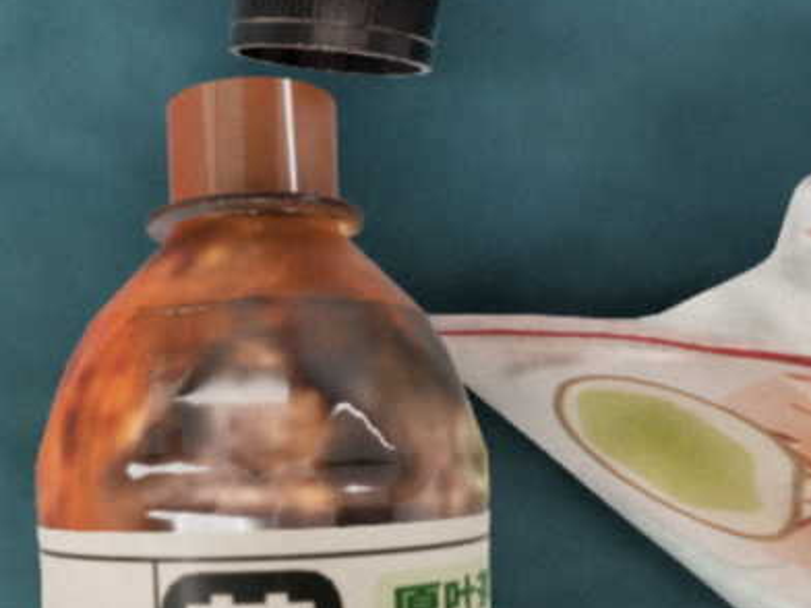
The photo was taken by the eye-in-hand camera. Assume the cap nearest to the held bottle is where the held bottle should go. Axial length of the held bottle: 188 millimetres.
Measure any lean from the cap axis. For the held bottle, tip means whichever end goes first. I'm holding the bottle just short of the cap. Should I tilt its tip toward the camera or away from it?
Toward the camera.

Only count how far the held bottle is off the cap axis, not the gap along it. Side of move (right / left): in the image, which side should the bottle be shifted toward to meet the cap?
Right

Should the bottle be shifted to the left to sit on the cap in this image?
No

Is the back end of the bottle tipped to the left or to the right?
right

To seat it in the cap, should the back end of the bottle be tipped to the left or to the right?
left

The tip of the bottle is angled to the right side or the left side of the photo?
It is angled to the left side.
